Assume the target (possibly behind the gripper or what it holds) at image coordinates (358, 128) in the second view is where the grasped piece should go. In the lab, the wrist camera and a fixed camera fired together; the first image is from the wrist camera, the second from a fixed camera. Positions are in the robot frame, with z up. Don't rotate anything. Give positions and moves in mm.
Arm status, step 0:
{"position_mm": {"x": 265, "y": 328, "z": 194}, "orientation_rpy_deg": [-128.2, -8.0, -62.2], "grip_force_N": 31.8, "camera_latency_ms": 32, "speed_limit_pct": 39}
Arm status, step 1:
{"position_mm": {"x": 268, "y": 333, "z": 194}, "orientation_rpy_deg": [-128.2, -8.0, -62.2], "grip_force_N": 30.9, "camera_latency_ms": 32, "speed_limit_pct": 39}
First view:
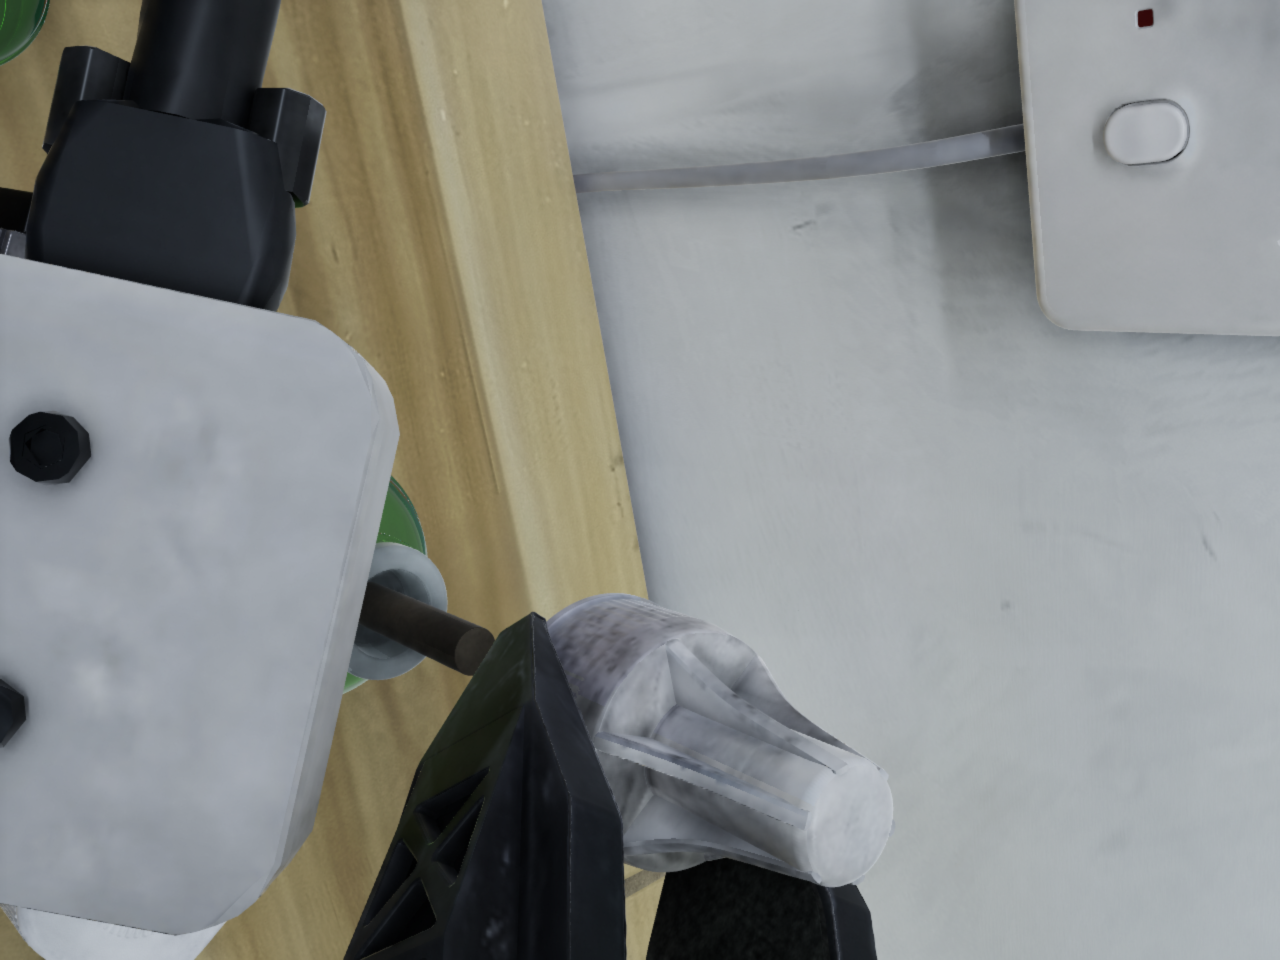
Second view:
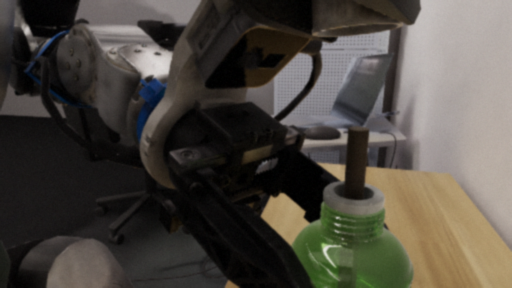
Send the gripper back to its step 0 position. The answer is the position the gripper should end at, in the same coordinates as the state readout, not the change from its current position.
{"x": 265, "y": 328, "z": 194}
